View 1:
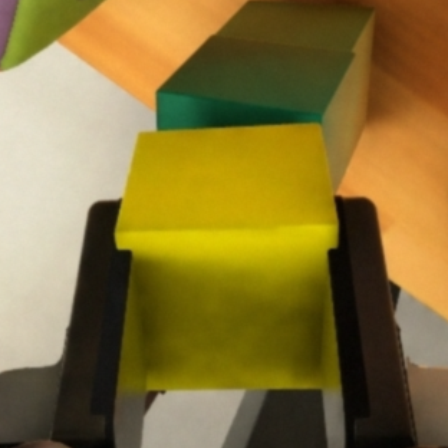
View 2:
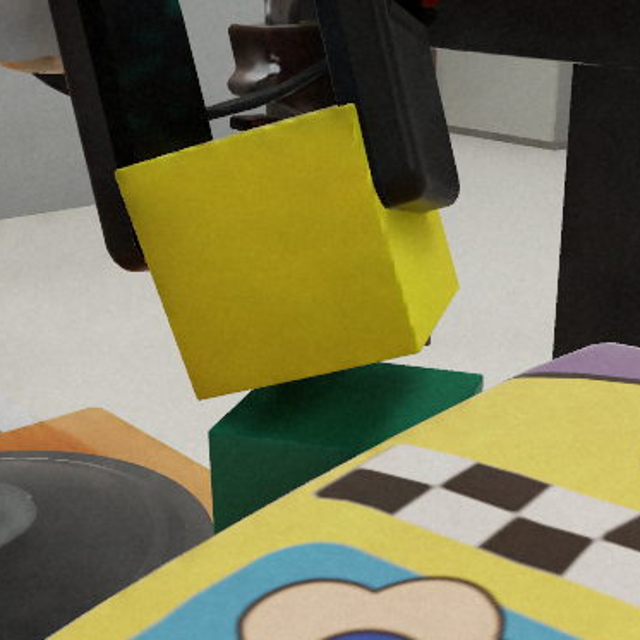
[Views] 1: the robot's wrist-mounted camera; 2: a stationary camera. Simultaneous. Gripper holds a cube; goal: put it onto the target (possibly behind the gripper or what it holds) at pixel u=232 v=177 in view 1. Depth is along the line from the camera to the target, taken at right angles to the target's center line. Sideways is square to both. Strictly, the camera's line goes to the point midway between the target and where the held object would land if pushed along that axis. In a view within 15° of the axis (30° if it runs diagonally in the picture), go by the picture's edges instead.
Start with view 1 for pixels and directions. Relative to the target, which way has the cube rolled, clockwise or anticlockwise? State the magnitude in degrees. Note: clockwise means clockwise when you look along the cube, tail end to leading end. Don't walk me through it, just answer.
4° anticlockwise

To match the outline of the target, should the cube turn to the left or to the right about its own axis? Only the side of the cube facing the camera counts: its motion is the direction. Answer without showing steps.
right

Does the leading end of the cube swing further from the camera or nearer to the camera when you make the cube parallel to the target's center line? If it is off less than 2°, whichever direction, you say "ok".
nearer

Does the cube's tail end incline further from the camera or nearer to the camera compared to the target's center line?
nearer

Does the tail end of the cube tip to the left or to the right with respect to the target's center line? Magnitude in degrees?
16° right

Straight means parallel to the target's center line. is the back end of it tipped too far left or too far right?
right

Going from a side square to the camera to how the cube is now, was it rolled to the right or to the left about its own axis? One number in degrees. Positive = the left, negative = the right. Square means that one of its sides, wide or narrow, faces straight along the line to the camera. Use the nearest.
3
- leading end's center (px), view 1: (232, 205)
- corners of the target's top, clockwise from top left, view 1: (153, 90), (323, 115), (308, 261), (158, 229)
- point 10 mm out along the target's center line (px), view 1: (214, 206)
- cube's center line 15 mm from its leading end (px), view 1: (231, 258)
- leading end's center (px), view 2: (338, 339)
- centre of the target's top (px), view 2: (356, 399)
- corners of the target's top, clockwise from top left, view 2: (204, 429), (292, 350), (486, 373), (437, 461)
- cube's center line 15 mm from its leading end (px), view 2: (303, 229)
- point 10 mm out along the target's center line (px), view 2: (355, 328)
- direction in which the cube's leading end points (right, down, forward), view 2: [0.26, 0.92, 0.29]
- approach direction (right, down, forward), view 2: [-0.04, 0.93, 0.37]
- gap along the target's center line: 0.0080 m
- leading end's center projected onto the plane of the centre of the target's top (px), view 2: (339, 396)
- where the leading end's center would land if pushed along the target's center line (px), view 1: (246, 182)
